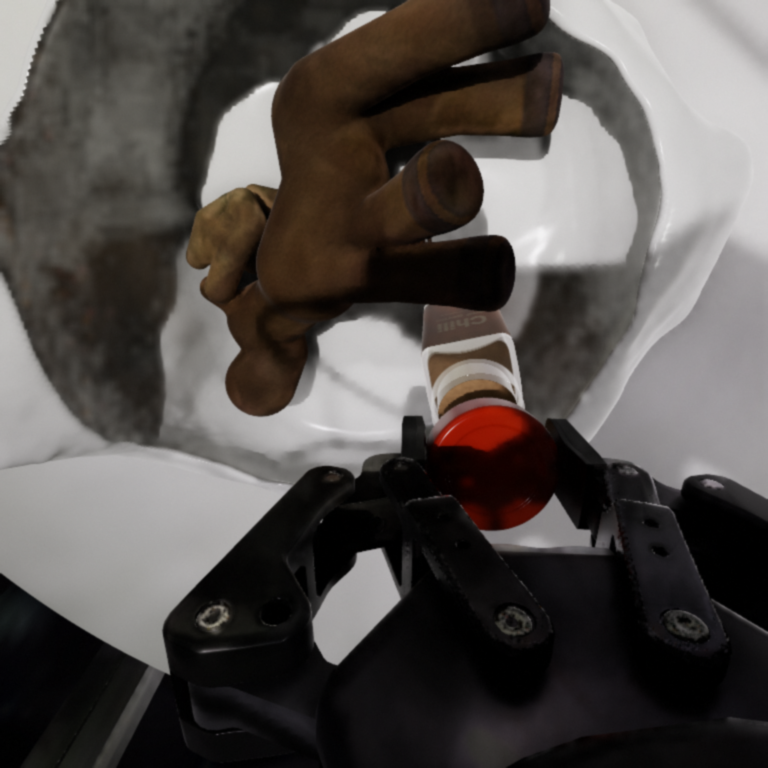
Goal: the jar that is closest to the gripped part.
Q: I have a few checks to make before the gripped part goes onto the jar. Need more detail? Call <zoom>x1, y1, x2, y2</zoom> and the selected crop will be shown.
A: <zoom>370, 340, 600, 570</zoom>
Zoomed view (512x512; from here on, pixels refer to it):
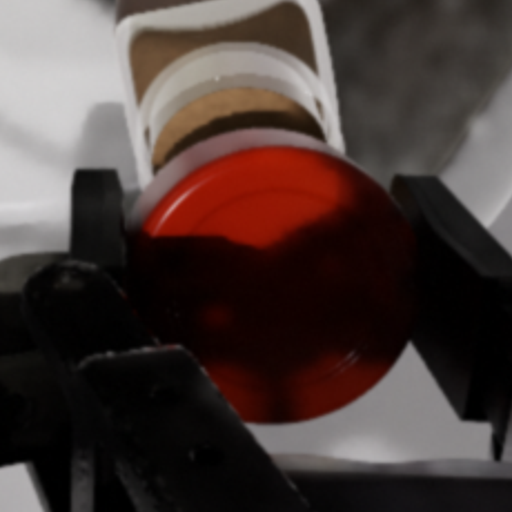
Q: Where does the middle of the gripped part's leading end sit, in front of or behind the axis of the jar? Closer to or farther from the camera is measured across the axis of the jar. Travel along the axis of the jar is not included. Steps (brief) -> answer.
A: Leading end at (257, 260), jar at (240, 165)
Gap along the axis ≈ 26.8 mm
Pushed straight on, it lands at (242, 174)
Its miss has a component of 9.2 px away from the viewer
Scale that way ≈ 4.6 px/mm
Offset = 9.2 / 4.6 = 2.0 mm
Answer: Behind
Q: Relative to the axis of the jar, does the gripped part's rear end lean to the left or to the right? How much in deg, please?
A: 7° right
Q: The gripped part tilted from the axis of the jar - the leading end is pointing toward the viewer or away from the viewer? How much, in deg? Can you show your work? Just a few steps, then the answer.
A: Leading end at (257, 260)
10 mm back along its center line: (269, 280)
If it were straight, that would be at (263, 298)
The difference has a component of 15.4 px toward the viewer
At about 5.26 px/mm, that's 15.4 / 5.26 = 2.9 mm
Its rear end leans asin(2.9 / 10) = 17° that way, so its leading end points away from the viewer
Answer: 17° away
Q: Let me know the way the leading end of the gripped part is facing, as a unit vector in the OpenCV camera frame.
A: [0.04, -0.15, 0.99]
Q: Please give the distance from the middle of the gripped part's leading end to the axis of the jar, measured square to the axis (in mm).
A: 2.0
